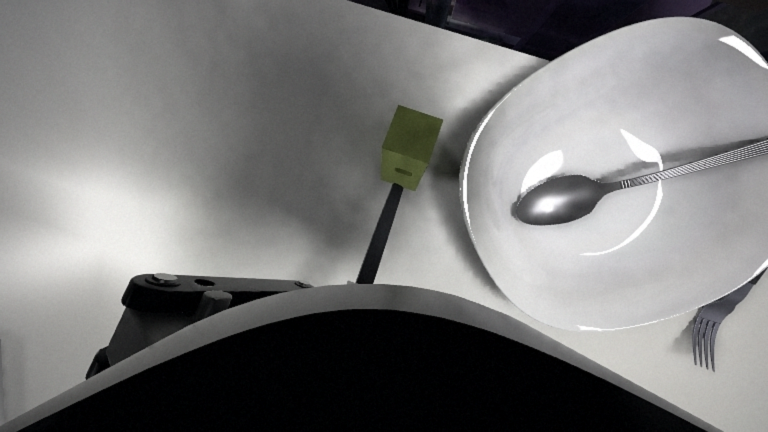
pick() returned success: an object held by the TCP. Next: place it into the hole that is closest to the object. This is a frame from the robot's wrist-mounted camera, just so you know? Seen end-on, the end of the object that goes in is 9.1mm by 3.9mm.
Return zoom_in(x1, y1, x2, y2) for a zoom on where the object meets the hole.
zoom_in(340, 130, 440, 230)
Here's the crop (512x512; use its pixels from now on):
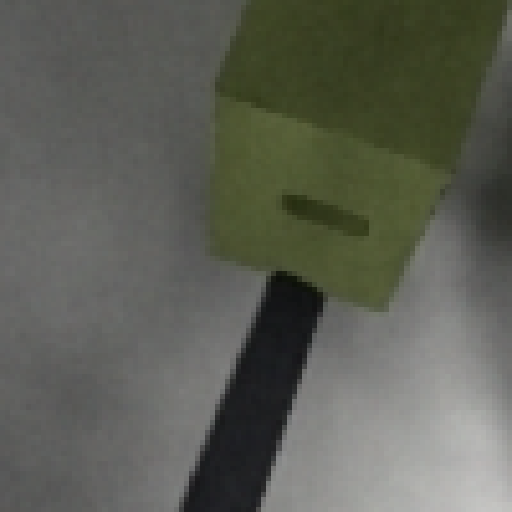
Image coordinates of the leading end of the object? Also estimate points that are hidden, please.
[300, 280]
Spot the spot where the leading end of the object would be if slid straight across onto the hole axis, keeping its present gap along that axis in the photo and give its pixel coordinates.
[300, 280]
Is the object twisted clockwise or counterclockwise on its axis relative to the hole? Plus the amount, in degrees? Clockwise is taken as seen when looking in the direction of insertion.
Unclear from this view: somewhere between 27° clockwise and 10° counterclockwise. I'd look again from closer, or from another side.
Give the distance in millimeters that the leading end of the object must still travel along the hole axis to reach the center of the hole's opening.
10.6 mm
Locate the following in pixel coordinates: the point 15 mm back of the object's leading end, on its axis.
[267, 373]
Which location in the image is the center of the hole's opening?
[324, 214]
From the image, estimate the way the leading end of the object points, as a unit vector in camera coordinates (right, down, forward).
[0.32, -0.90, 0.30]
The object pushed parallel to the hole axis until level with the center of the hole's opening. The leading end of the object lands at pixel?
[324, 214]
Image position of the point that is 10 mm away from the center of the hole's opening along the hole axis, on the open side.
[302, 276]
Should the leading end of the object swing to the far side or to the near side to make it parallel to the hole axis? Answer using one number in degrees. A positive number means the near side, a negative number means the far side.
5
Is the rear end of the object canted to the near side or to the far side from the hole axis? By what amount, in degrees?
5° to the near side
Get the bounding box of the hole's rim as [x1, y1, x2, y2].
[279, 192, 369, 237]
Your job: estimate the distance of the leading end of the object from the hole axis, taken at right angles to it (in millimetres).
0.1
